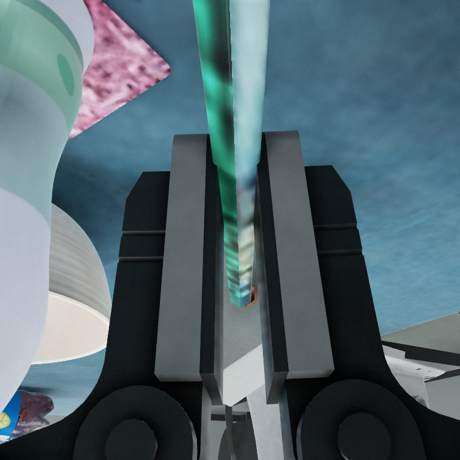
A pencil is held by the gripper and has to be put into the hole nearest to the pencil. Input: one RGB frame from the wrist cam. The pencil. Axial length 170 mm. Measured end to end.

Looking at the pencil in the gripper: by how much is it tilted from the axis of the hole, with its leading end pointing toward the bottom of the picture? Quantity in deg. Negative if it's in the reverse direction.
-7.3
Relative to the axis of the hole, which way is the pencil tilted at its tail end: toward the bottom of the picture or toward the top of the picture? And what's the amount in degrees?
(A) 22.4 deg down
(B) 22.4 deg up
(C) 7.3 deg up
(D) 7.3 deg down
D
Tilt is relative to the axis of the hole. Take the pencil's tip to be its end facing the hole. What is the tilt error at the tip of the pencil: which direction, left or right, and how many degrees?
Left, 14.6°
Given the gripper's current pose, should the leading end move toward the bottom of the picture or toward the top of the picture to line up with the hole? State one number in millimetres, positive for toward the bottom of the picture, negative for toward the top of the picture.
-2
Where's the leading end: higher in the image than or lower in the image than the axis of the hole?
lower
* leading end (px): [240, 297]
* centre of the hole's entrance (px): [243, 294]
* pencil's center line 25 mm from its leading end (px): [240, 277]
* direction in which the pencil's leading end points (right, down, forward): [0.03, 0.37, 0.93]
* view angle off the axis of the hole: 25.0 deg
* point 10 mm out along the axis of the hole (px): [235, 284]
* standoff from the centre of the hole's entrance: 3 mm
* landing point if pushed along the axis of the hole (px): [243, 300]
